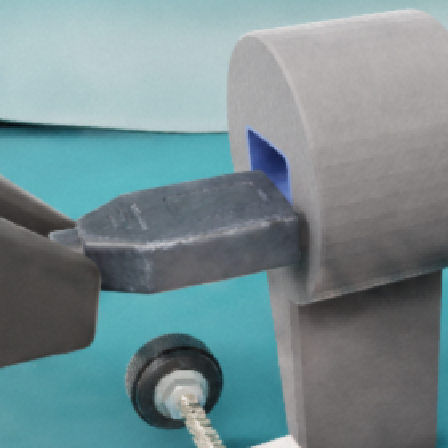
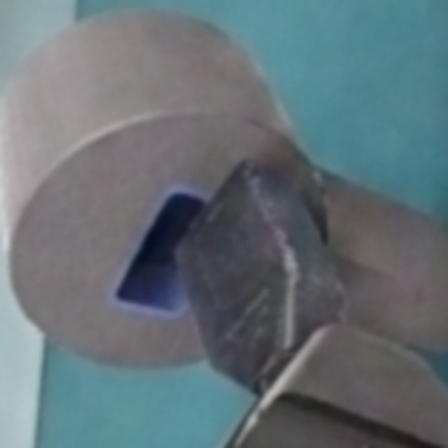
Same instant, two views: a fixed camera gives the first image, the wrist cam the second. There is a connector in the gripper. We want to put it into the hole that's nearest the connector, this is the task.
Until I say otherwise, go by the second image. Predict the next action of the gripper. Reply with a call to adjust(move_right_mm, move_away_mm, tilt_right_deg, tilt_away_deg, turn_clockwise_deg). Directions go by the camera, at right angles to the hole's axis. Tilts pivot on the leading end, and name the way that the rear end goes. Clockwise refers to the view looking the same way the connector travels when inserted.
adjust(-9.1, 4.3, 1, 1, -7)
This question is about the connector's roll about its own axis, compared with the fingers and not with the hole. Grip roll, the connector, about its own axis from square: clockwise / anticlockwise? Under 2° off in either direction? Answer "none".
clockwise
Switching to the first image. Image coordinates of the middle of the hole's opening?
[268, 172]
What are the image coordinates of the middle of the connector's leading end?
[281, 214]
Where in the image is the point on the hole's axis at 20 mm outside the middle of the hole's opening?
[148, 197]
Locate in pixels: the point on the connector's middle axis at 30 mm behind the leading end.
[86, 253]
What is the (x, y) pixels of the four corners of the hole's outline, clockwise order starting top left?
[246, 126], [286, 158], [292, 222], [253, 185]
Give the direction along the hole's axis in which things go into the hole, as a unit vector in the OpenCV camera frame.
[0.92, -0.23, 0.32]
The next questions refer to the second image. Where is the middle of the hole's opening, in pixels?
[175, 255]
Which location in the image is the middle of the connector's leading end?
[232, 216]
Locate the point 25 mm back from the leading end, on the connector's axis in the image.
[282, 343]
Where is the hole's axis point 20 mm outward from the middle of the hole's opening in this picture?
[208, 357]
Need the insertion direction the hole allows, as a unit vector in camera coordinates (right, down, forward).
[-0.27, -0.66, 0.70]
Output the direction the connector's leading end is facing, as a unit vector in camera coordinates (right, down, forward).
[-0.26, -0.66, 0.71]
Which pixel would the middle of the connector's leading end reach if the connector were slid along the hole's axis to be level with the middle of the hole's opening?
[229, 209]
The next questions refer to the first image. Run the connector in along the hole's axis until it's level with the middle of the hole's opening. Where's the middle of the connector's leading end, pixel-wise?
[290, 212]
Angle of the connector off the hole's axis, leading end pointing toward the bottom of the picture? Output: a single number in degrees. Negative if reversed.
1
